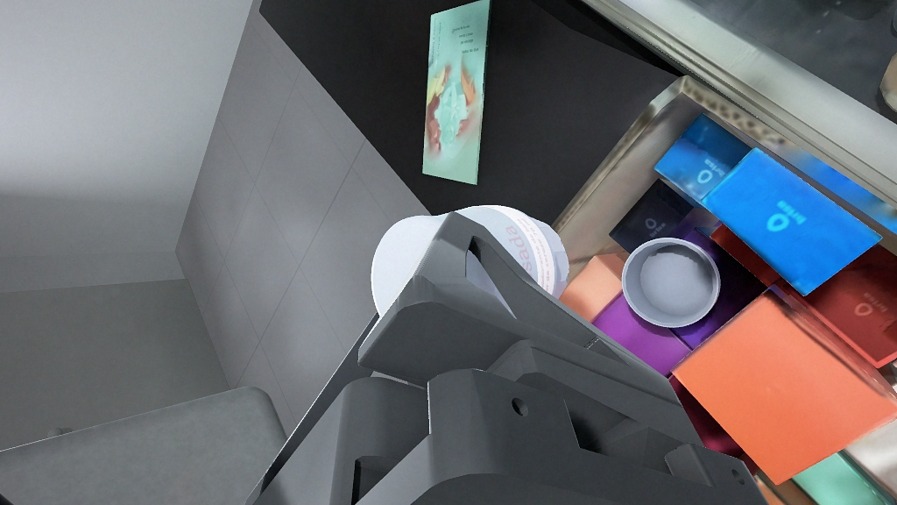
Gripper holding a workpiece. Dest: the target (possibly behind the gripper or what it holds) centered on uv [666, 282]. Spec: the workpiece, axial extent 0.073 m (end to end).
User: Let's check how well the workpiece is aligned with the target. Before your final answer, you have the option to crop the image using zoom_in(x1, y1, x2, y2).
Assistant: zoom_in(450, 110, 820, 480)
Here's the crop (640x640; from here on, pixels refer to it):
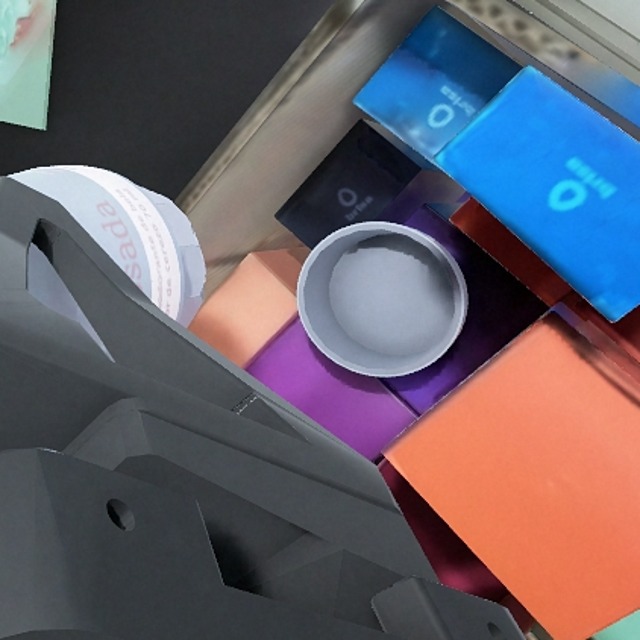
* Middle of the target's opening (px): (374, 299)
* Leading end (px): (124, 270)
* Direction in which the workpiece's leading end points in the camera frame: [0.63, -0.06, 0.78]
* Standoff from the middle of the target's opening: 107.6 mm
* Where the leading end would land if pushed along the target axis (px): (278, 252)
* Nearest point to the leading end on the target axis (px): (245, 340)
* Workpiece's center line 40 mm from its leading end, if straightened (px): (30, 282)
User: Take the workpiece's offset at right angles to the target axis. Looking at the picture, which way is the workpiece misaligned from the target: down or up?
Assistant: Up
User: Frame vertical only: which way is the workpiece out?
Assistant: Toward the top
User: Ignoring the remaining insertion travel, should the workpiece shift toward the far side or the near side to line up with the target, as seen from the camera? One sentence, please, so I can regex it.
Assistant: It should shift toward the near side.
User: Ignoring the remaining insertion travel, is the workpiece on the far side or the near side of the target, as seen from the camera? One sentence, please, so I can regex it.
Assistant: It is on the far side.
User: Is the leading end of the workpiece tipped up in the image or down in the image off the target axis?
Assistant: Up
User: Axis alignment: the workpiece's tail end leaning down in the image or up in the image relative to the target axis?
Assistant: Down
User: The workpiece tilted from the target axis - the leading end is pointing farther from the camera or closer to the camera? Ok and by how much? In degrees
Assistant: Farther, 2°
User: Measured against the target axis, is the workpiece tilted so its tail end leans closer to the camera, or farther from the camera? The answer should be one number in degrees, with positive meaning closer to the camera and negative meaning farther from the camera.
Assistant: 2
